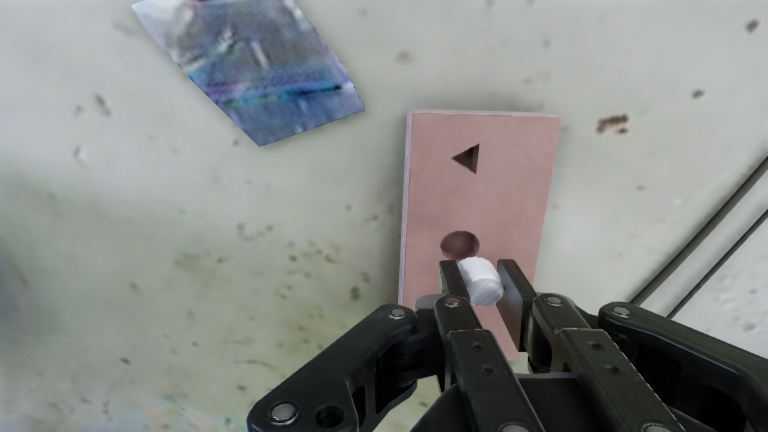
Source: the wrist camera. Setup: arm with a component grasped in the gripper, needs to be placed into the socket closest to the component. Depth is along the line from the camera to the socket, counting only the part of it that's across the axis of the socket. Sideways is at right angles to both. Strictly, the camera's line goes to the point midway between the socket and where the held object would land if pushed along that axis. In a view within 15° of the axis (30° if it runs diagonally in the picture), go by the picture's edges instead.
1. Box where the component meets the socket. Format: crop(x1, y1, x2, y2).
crop(410, 190, 530, 310)
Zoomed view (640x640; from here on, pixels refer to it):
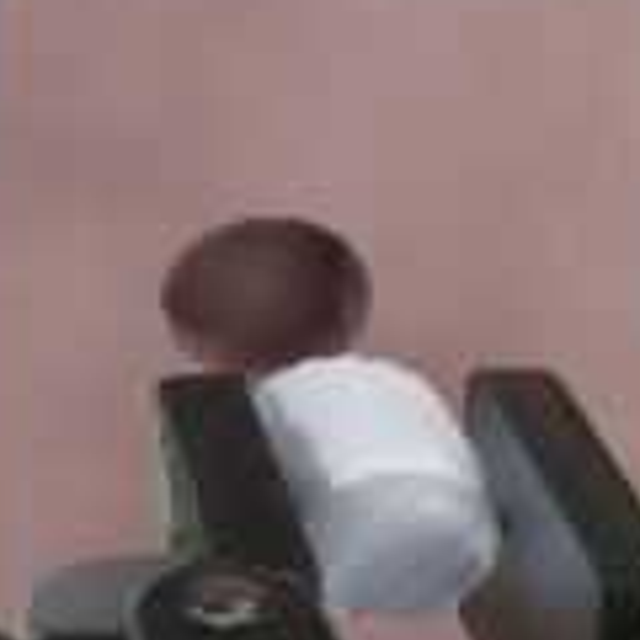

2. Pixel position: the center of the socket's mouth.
[266, 301]

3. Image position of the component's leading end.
[337, 445]

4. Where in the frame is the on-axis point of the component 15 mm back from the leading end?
[390, 538]

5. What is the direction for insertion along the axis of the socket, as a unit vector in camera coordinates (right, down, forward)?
[-0.03, -0.33, 0.94]

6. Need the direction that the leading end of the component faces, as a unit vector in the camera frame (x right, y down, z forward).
[-0.05, -0.33, 0.94]

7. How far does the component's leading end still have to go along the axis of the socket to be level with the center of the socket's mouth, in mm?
32.4 mm

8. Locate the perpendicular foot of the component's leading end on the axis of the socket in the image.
[350, 460]

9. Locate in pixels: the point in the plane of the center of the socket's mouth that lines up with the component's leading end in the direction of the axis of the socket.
[254, 287]

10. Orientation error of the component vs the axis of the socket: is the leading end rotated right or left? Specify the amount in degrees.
Left, 1°

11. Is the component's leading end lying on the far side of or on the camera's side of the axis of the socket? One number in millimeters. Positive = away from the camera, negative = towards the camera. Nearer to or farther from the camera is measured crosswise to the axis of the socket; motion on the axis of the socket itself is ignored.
-1.8

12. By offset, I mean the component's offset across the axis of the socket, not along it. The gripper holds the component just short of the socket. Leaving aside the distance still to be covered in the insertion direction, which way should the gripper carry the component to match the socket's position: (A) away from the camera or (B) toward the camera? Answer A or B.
A
